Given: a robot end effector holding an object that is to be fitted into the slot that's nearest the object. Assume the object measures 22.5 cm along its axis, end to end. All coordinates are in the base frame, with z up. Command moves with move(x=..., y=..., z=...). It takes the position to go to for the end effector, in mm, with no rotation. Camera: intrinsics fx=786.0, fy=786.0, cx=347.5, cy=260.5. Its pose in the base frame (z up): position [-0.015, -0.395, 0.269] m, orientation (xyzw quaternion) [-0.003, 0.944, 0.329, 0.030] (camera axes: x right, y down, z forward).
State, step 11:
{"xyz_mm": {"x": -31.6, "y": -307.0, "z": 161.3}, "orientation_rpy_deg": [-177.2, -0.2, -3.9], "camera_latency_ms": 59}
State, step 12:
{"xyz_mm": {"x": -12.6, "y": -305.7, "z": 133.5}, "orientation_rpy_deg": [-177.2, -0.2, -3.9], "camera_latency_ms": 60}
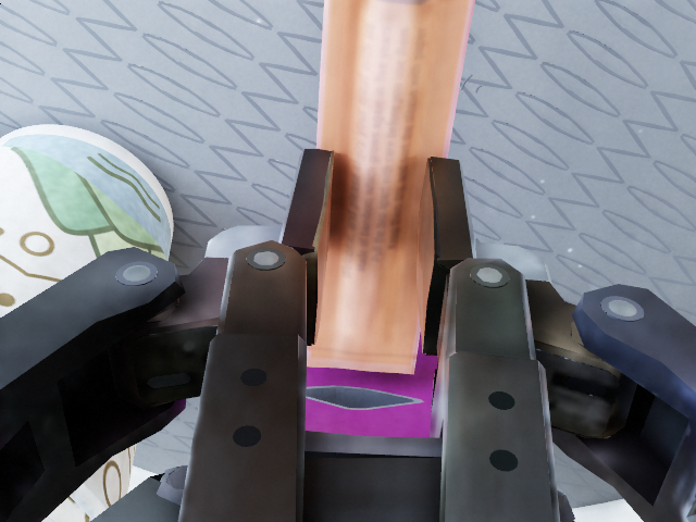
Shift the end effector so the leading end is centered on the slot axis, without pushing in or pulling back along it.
move(x=-12.7, y=-305.7, z=135.1)
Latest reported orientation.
[-177.2, -0.2, -3.9]
